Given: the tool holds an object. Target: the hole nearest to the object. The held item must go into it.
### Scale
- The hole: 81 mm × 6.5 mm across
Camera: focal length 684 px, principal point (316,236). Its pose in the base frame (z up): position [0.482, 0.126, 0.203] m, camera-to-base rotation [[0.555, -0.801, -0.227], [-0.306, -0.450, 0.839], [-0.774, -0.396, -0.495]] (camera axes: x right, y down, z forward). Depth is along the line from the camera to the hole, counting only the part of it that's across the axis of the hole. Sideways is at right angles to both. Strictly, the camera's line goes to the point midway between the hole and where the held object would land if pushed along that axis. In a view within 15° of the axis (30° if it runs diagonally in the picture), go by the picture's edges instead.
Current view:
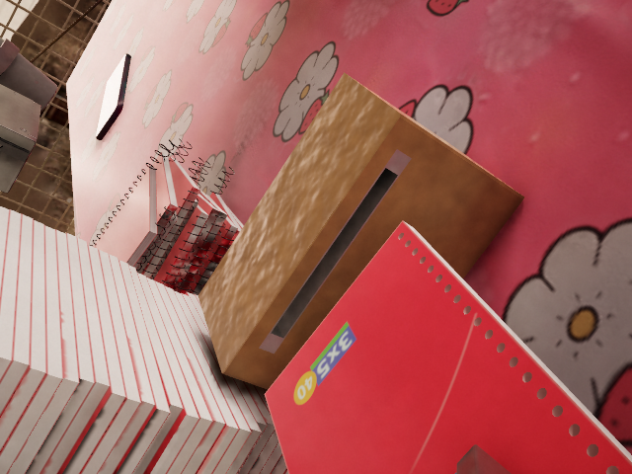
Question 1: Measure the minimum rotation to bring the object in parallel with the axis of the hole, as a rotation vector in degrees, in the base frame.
[5, 0, -1]
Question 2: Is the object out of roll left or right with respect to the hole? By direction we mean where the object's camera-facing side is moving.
Right
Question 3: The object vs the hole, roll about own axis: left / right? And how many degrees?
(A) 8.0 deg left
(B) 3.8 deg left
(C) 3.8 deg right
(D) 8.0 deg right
C
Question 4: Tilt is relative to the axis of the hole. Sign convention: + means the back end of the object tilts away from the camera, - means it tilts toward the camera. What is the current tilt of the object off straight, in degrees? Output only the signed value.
-4.6
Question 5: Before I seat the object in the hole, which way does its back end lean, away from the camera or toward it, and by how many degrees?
Toward the camera, by 4.6 degrees.
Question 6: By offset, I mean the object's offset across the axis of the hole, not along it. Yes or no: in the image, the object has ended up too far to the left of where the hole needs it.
Yes
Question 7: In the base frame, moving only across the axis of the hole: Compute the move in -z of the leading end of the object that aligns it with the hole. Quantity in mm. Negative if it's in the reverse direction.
5.4
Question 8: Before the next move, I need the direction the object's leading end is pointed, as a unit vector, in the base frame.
[-0.02, 1.00, -0.08]
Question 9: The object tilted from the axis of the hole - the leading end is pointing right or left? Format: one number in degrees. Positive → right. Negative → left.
1.3
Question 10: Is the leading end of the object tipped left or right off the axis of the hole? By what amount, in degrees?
1.3 deg right
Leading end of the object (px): (337,313)
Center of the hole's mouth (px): (332,256)
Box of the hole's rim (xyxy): [270, 167, 398, 338]
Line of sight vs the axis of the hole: 35.1 deg
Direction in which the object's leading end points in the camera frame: [-0.25, -0.40, 0.88]
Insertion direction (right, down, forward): [-0.31, -0.45, 0.84]
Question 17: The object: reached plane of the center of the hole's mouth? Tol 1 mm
No
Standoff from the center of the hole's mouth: 32.5 mm
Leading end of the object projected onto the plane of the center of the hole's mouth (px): (309,268)
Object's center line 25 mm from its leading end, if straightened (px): (363,355)
